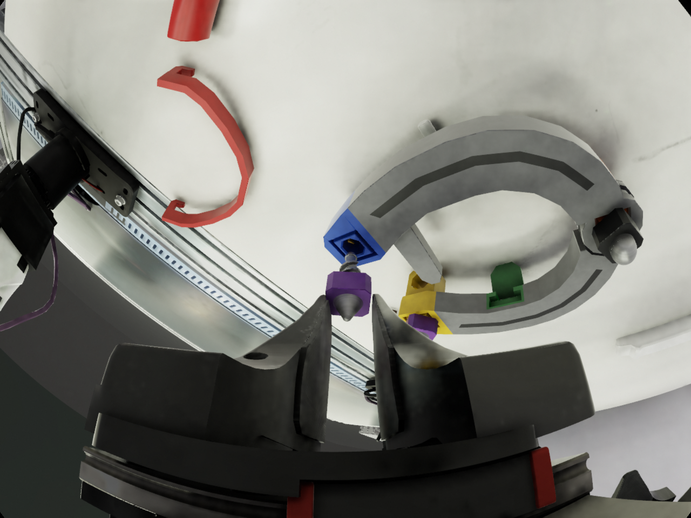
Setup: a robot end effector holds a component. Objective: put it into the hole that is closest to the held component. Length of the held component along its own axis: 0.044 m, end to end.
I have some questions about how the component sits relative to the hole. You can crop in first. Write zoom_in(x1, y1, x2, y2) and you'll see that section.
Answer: zoom_in(300, 220, 400, 320)
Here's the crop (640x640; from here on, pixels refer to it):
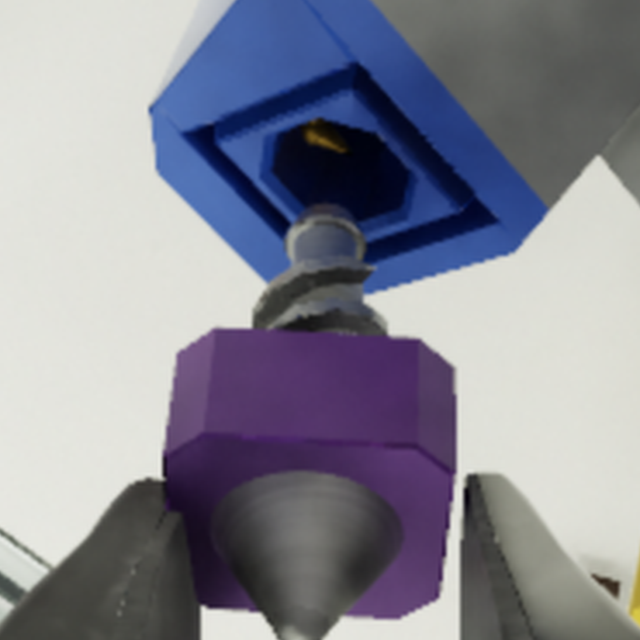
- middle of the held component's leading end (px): [326, 223]
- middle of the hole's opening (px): [337, 177]
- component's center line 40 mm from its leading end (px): [302, 597]
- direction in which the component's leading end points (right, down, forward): [0.06, -0.68, 0.73]
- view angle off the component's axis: 42°
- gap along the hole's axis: 2.0 mm
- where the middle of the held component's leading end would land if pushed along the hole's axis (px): [332, 207]
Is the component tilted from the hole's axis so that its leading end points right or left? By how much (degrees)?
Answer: left, 11°
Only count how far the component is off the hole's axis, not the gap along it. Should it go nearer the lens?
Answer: Yes
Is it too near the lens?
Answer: No
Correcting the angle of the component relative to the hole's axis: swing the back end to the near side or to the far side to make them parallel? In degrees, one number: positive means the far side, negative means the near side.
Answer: +9
